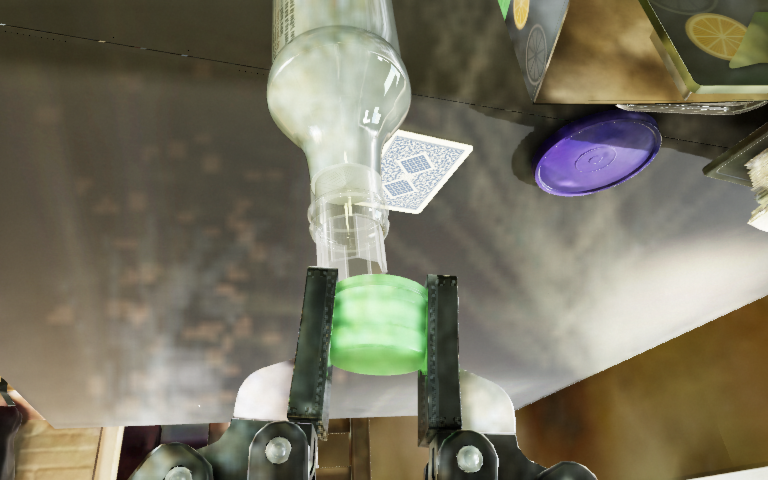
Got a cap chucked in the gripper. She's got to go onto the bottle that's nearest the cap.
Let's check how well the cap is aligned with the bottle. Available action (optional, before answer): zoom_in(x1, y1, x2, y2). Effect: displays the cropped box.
zoom_in(280, 190, 510, 420)
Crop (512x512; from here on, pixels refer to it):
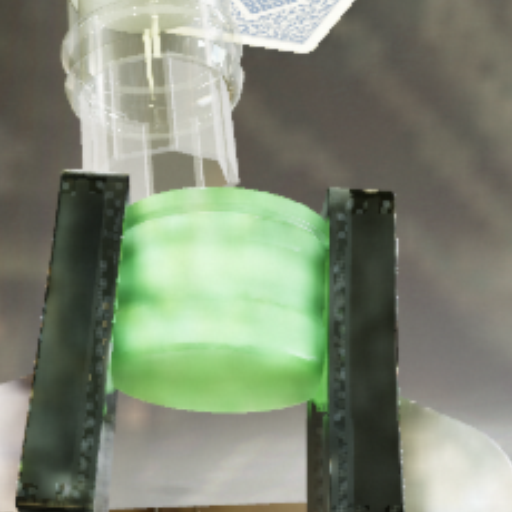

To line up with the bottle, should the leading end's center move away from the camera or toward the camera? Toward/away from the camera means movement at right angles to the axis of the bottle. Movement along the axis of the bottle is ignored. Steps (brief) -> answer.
Leading end at (222, 233), bottle at (162, 182)
Gap along the axis ≈ 13.3 mm
Pushed straight on, it lands at (212, 132)
Its miss has a component of 45.3 px toward the camera
Scale that way ≈ 3.68 px/mm
Offset = 45.3 / 3.68 = 12.3 mm
Final answer: Away

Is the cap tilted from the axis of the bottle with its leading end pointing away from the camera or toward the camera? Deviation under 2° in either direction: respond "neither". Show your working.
If it were straight, the cap would be seen about 66° from end-on
It's seen about 66° from end-on
Its back end leans 66 - 66 = 0°
Final answer: neither

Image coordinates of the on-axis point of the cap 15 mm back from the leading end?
(216, 360)

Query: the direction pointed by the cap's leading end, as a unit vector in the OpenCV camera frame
[0.04, -0.87, 0.50]
